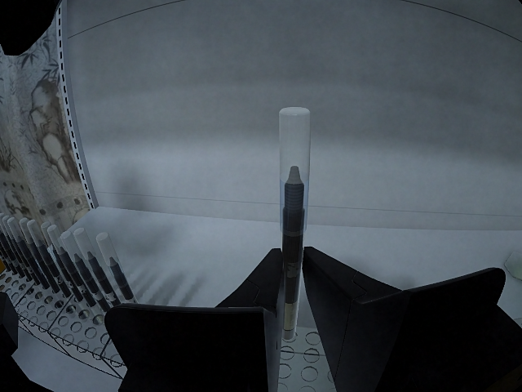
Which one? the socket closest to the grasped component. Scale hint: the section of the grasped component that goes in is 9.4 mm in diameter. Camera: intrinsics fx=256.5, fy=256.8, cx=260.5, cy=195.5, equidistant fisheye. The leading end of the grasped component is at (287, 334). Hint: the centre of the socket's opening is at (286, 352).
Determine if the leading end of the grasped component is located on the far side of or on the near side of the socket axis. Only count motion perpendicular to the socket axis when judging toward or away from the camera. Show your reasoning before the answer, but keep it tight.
Bottom at (287, 334), socket at (286, 352)
Gap along the axis ≈ 34.2 mm
Pushed straight in, it lands at (285, 357)
Its miss has a component of 4.7 px to the near side
Scale that way ≈ 1.16 px/mm
Offset = 4.7 / 1.16 = 4.1 mm
Answer: near side
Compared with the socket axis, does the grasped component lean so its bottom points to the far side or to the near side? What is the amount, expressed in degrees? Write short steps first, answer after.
Bottom at (287, 334)
50 mm back along its center line: (290, 286)
If it were straight, that would be at (291, 281)
The difference has a component of 4.9 px to the near side
At about 1.5 px/mm, that's 4.9 / 1.5 = 3.3 mm
Its top leans asin(3.3 / 50) = 4° that way, so its bottom points to the far side
Answer: 4° to the far side
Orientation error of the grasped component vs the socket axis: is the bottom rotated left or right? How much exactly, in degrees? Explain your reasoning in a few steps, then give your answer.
Bottom at (287, 334)
50 mm back along its center line: (290, 286)
If it were straight, that would be at (291, 281)
The difference has a component of 0.4 px left
At about 2.07 px/mm, that's 0.4 / 2.07 = 0.2 mm
Its top leans asin(0.2 / 50) = 0° that way
Answer: 0°
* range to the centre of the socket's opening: 19.9 cm
